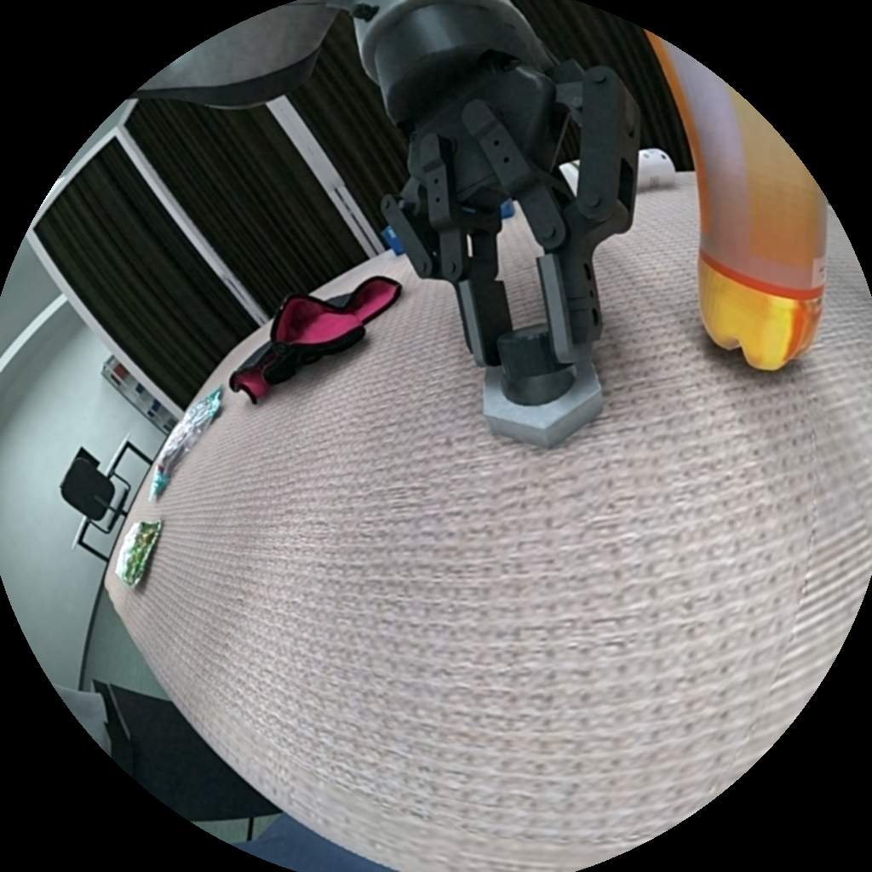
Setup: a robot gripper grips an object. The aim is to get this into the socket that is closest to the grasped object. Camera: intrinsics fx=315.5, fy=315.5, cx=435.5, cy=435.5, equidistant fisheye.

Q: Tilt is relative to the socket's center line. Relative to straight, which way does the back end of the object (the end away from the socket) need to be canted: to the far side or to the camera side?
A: Camera side
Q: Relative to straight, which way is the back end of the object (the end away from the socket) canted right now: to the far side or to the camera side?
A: Far side
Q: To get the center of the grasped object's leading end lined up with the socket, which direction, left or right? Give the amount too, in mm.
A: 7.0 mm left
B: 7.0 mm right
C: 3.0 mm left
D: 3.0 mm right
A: C
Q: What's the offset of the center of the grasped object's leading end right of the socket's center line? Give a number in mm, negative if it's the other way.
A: 3.0
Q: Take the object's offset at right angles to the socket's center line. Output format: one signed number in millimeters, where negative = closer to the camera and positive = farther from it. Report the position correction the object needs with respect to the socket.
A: 2.6
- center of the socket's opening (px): (537, 376)
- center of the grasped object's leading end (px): (541, 364)
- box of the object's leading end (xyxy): [504, 354, 578, 377]
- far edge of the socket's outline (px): (530, 353)
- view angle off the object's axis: 76 deg
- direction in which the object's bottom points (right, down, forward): [0.30, 0.88, 0.37]
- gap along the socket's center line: 8.0 mm
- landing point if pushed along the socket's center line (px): (545, 378)
